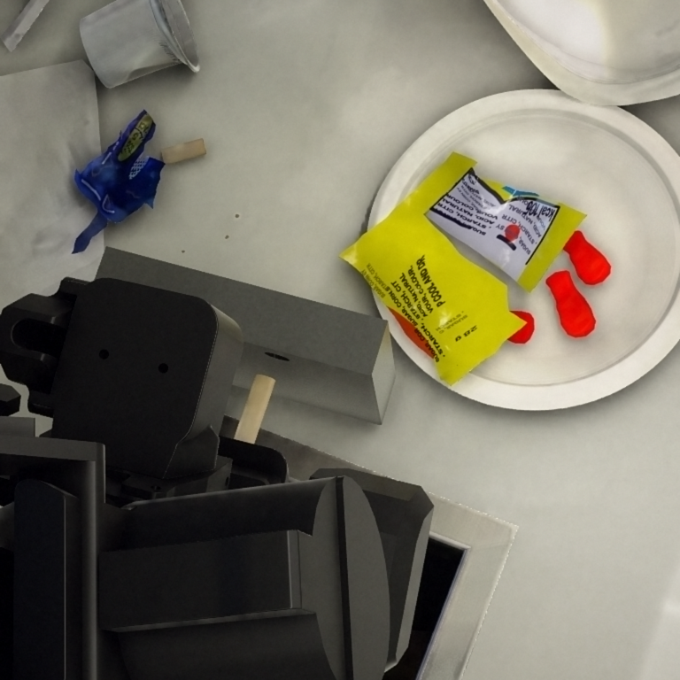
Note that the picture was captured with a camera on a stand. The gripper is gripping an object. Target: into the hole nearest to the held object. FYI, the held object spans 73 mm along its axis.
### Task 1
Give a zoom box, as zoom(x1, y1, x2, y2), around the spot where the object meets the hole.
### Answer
zoom(200, 330, 330, 460)
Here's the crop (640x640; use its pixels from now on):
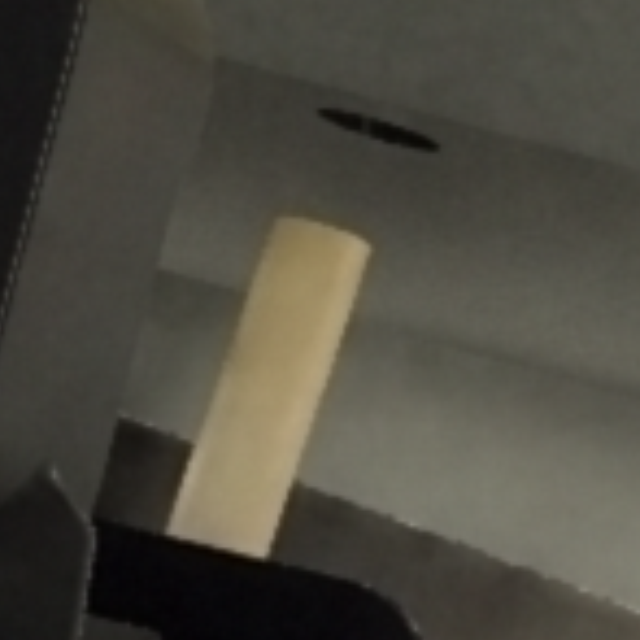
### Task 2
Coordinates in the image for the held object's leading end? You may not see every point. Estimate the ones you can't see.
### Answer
[322, 234]
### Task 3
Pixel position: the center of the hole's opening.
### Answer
[378, 130]
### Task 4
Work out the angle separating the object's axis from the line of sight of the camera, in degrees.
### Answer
71
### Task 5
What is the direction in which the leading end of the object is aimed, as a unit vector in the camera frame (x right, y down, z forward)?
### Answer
[0.29, -0.88, 0.37]
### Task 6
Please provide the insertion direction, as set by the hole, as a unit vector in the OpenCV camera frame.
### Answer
[0.29, -0.93, 0.25]
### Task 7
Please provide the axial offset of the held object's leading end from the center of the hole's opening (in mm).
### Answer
9.0
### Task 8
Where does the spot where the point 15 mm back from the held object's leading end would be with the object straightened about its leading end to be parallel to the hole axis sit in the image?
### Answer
[267, 405]
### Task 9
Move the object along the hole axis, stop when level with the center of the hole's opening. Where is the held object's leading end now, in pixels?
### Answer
[354, 132]
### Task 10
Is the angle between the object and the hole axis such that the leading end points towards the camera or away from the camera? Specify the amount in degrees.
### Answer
7° away
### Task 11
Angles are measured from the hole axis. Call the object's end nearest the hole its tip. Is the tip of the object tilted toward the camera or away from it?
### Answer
away
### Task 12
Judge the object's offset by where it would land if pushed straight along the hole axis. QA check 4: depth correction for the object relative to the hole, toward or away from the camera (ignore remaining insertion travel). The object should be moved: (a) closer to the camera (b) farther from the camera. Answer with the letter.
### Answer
a
